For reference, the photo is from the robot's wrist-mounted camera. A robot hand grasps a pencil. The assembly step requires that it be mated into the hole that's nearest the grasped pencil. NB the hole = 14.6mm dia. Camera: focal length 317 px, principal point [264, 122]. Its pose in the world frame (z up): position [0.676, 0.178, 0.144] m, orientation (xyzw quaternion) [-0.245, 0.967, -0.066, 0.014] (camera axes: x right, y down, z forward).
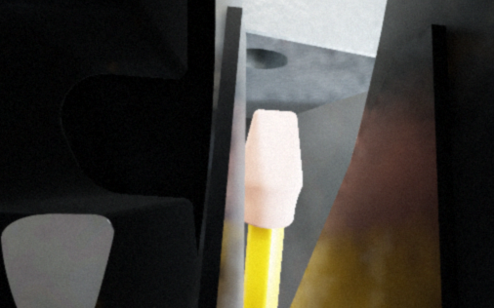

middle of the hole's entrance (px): [258, 59]
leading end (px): [275, 110]
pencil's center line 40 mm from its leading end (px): [260, 293]
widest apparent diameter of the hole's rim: 61 px
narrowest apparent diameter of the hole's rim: 20 px
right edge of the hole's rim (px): [288, 61]
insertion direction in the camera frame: [0.06, -0.99, 0.13]
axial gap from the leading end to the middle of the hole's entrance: 13.5 mm
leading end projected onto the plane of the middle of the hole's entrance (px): [279, 48]

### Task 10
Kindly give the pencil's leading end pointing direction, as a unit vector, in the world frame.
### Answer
[0.39, -0.89, 0.21]

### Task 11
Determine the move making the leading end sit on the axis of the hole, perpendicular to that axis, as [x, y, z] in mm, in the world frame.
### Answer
[4.2, 2.0, -7.9]

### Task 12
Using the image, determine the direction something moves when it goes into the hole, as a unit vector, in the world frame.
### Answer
[0.42, -0.91, 0.00]

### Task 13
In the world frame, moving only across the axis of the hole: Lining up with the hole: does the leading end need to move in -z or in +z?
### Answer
-z

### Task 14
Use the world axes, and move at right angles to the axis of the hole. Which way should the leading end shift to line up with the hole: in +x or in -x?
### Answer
+x

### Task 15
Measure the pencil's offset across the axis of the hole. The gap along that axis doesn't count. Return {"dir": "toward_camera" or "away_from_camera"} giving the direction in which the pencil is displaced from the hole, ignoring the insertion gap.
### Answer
{"dir": "toward_camera"}

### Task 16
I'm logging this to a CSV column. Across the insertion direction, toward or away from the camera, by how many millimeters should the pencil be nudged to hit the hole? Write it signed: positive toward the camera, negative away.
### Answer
-7.9

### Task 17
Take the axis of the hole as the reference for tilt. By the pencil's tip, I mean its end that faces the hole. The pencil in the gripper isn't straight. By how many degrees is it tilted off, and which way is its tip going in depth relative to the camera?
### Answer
12°, tip toward the camera

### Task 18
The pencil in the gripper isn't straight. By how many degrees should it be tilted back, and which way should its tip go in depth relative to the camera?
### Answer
12°, tip away from the camera
